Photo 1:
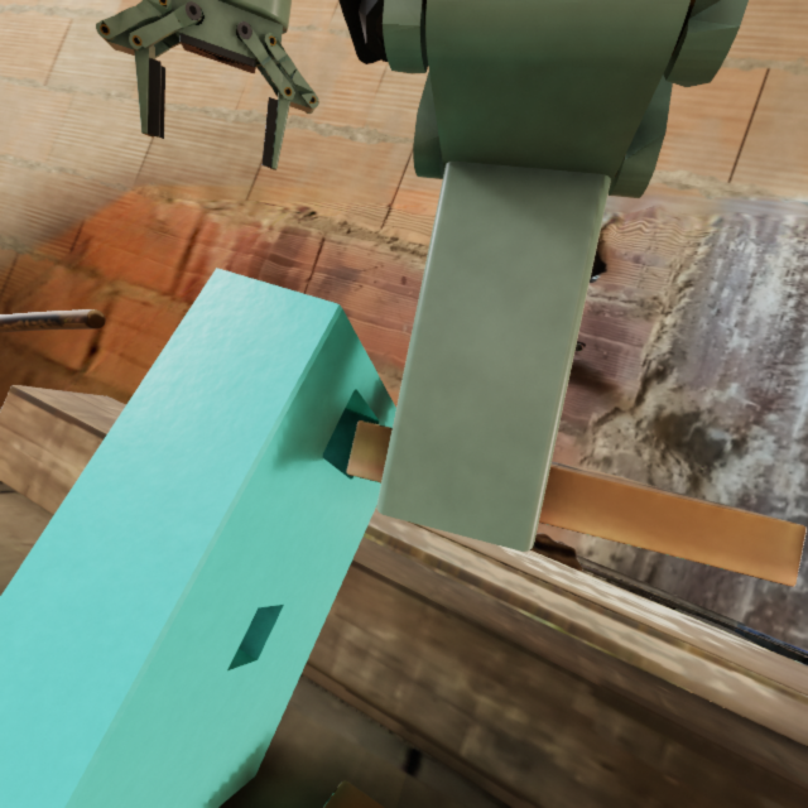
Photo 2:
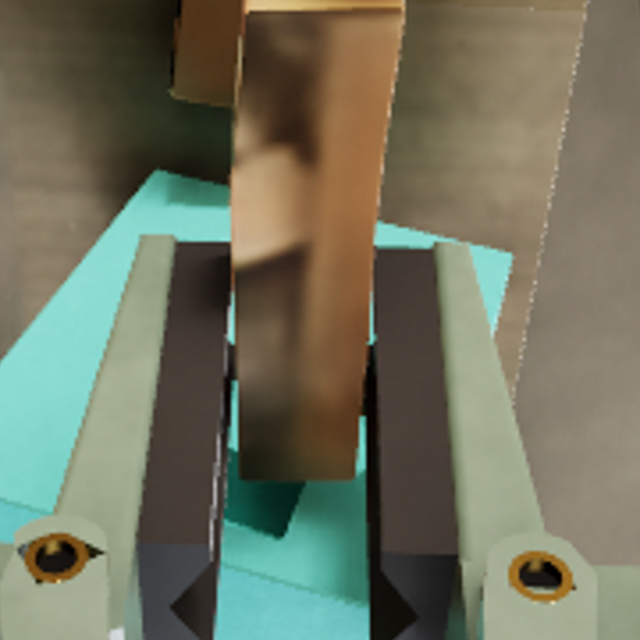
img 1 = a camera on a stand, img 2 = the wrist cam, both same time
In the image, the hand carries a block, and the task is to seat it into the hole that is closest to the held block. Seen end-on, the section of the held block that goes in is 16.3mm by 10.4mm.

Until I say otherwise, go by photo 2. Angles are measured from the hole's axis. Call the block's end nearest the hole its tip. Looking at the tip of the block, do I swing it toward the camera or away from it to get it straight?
Toward
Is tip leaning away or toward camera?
away
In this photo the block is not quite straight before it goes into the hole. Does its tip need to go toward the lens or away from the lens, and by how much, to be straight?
Toward the lens, 8°
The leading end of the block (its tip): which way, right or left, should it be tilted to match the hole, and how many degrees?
Left, 5°
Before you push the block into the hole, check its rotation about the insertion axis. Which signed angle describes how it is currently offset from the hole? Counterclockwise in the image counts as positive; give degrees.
+15°
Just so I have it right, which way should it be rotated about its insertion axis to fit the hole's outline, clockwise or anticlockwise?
Clockwise
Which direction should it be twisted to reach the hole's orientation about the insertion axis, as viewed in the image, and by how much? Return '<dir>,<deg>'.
clockwise,15
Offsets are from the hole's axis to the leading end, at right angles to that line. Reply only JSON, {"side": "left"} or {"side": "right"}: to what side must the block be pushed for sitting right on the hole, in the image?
{"side": "left"}
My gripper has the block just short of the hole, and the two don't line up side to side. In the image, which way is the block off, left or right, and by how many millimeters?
Right, 9.7 mm
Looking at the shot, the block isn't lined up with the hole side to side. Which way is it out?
Right
